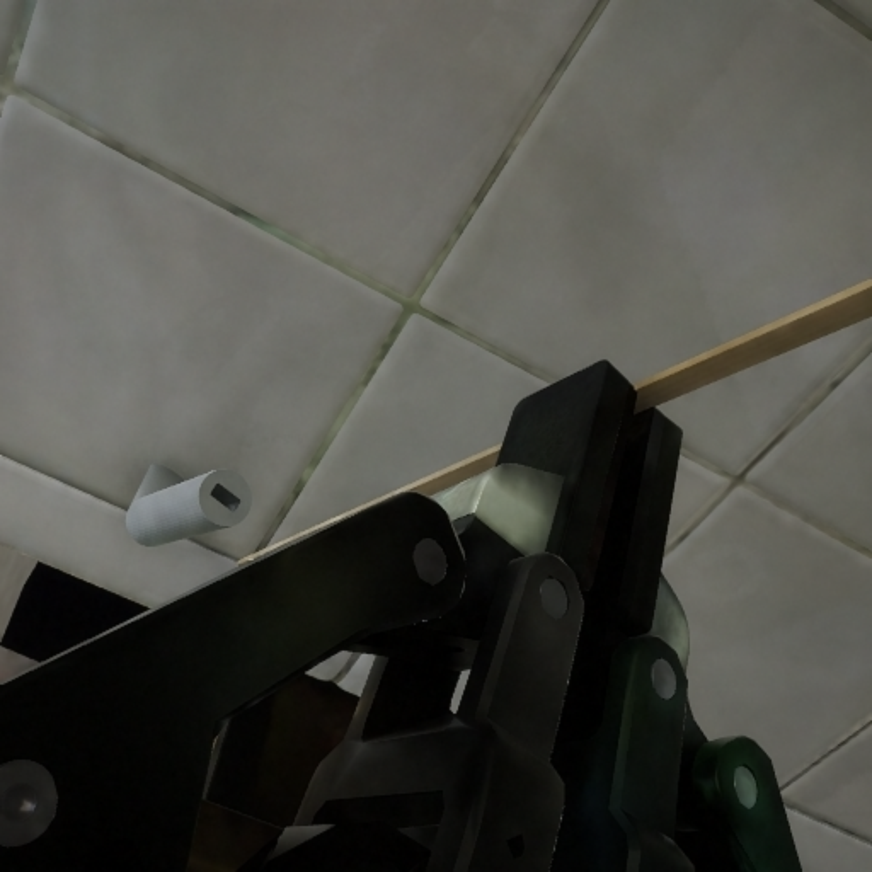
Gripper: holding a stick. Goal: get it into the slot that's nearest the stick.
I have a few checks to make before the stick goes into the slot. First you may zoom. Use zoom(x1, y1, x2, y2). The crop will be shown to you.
zoom(110, 420, 370, 680)
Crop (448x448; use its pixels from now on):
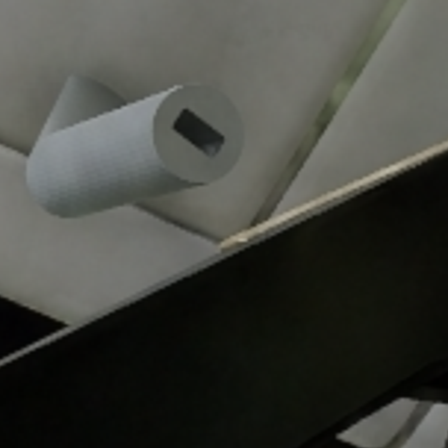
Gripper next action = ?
Tilt the stick's rear end 6.3 deg toward the bottom of the picture and 3.2 deg nearer to the camera, pivoting on its leading end. Turn it 13.8 deg clockwise, as seen from its rear end. Move the stick 18 mm toward the top of the picture. Then slide it straight in.
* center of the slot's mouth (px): (199, 133)
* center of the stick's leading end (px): (236, 252)
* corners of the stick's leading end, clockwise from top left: (220, 240), (253, 254), (251, 263), (218, 249)
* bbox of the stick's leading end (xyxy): [218, 240, 253, 263]
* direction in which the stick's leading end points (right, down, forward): [-0.62, 0.30, 0.72]
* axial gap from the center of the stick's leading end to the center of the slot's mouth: 3 mm
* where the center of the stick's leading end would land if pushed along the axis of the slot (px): (225, 253)
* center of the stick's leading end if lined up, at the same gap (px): (209, 130)
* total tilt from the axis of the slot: 7.1 deg
